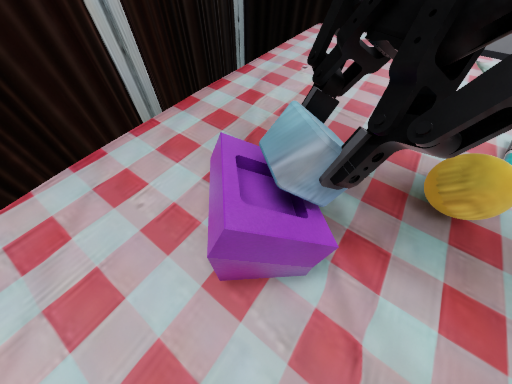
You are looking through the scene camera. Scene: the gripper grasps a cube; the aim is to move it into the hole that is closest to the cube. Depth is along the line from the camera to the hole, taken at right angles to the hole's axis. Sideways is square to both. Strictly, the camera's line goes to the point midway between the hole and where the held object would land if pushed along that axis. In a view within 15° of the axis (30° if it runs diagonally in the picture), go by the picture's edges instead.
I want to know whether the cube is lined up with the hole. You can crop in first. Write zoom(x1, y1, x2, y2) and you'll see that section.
zoom(210, 90, 380, 260)
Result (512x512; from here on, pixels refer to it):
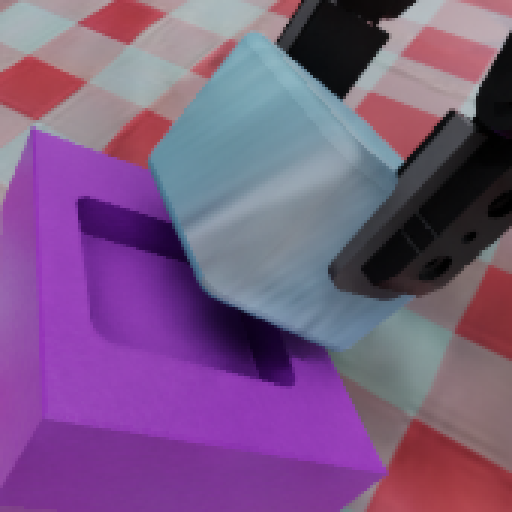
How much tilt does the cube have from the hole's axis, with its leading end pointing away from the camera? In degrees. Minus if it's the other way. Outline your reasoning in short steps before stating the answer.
If it were straight, the cube would be seen about 64° from end-on
It's seen about 72° from end-on
Its back end leans 72 - 64 = 8° away from the camera, so its leading end points toward the camera
Answer: -8
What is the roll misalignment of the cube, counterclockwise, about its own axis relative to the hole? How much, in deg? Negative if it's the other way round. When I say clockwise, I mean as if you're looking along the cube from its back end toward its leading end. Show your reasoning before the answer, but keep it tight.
Across its leading end, its midline runs from [210, 196] to [283, 335]
Matched to the hole, that would run from [217, 200] to [275, 331]
So it's rolled about 6° counterclockwise
Answer: 6
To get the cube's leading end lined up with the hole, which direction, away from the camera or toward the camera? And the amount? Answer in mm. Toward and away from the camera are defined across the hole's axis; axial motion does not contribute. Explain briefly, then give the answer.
Leading end at [243, 257], hole at [186, 285]
Gap along the axis ≈ 9.2 mm
Pushed straight in, it lands at [224, 283]
Its miss has a component of 22.8 px away from the camera
Scale that way ≈ 1.98 px/mm
Offset = 22.8 / 1.98 = 11.5 mm
Answer: Toward, 11.5 mm
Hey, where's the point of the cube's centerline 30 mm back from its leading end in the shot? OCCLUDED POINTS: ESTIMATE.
[333, 168]
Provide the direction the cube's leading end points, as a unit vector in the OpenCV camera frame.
[-0.60, 0.64, 0.48]
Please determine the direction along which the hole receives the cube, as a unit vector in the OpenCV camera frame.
[-0.44, 0.69, 0.58]
